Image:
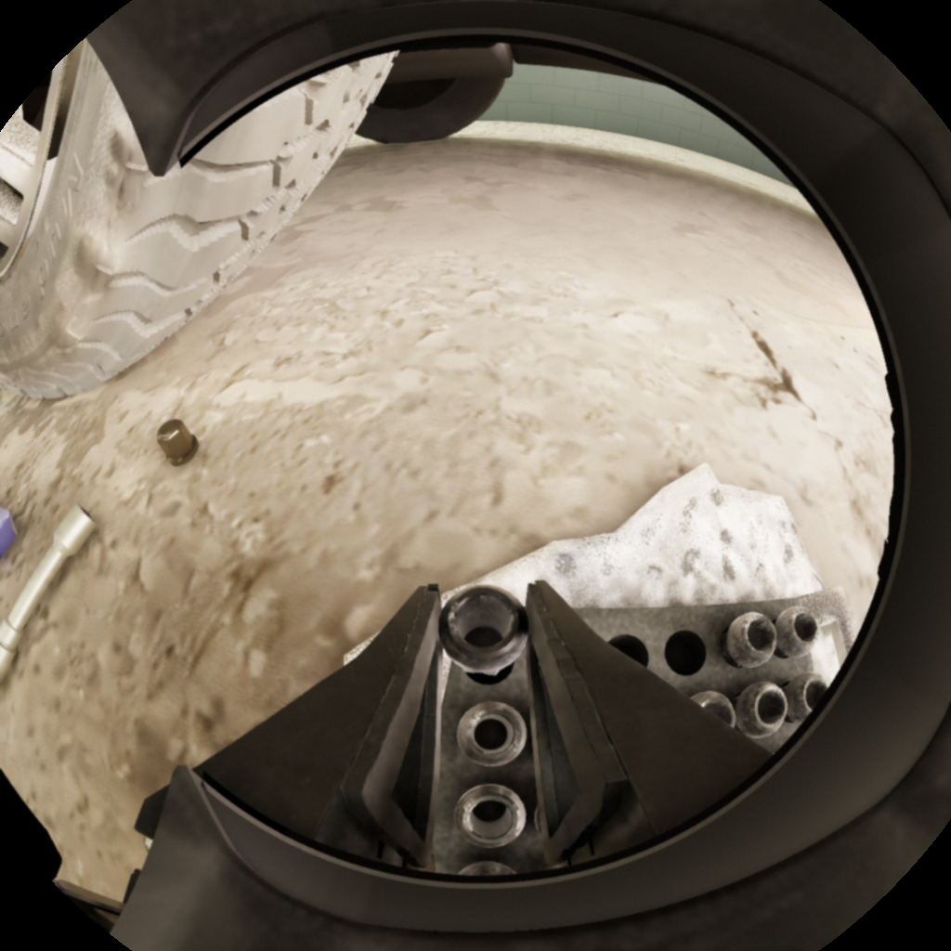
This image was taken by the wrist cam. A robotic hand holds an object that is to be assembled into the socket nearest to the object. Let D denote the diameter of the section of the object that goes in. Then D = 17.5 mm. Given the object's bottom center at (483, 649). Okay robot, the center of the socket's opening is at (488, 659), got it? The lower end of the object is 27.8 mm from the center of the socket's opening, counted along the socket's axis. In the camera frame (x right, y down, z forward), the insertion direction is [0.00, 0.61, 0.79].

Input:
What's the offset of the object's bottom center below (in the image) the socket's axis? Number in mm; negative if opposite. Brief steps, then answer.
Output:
Bottom at (483, 649), socket at (488, 659)
Gap along the axis ≈ 27.8 mm
Pushed straight in, it lands at (482, 666)
Its miss has a component of 6.2 px down in the image
Scale that way ≈ 2.69 px/mm
Offset = 6.2 / 2.69 = 2.3 mm
Final answer: 2.3
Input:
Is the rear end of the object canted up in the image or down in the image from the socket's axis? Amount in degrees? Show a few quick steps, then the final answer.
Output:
Bottom at (483, 649)
20 mm back along its center line: (483, 630)
If it were straight, that would be at (484, 631)
The difference has a component of 1.2 px up in the image
At about 3.86 px/mm, that's 1.2 / 3.86 = 0.3 mm
Its rear end leans asin(0.3 / 20) = 1° that way, so its bottom points down in the image
Final answer: 1° up
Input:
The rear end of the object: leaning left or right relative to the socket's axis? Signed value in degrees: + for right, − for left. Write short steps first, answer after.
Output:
Bottom at (483, 649)
20 mm back along its center line: (483, 630)
If it were straight, that would be at (484, 631)
The difference has a component of 1.3 px left
At about 4.11 px/mm, that's 1.3 / 4.11 = 0.3 mm
Its rear end leans asin(0.3 / 20) = 1° that way, so its bottom points right
Final answer: -1
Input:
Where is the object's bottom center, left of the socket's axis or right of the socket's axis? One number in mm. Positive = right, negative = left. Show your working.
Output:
Bottom at (483, 649), socket at (488, 659)
Gap along the axis ≈ 27.8 mm
Pushed straight in, it lands at (482, 666)
Its miss has a component of 5.8 px left
Scale that way ≈ 2.84 px/mm
Offset = 5.8 / 2.84 = 2.0 mm
Final answer: -2.0
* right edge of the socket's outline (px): (514, 659)
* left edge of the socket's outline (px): (461, 659)
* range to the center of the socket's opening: 14.8 cm
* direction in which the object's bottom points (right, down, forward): [0.02, 0.62, 0.78]
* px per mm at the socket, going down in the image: 2.7
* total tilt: 1°
